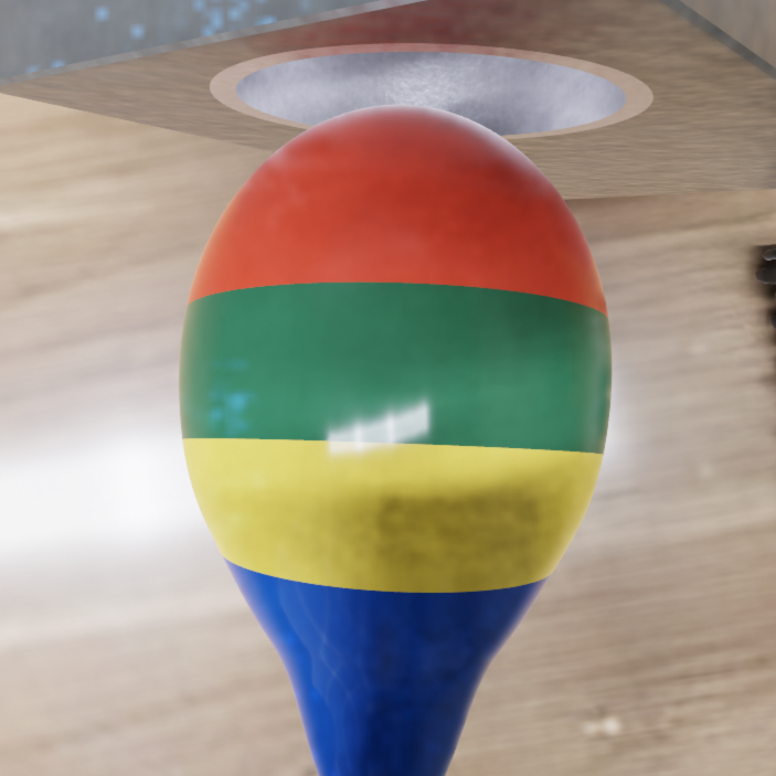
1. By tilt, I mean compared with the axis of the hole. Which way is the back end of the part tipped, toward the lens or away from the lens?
Toward the lens

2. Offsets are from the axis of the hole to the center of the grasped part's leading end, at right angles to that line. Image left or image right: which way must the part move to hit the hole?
Image right

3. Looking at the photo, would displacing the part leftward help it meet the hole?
No

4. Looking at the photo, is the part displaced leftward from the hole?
Yes

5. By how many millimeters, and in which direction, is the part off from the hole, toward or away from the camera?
4.2 mm toward the camera
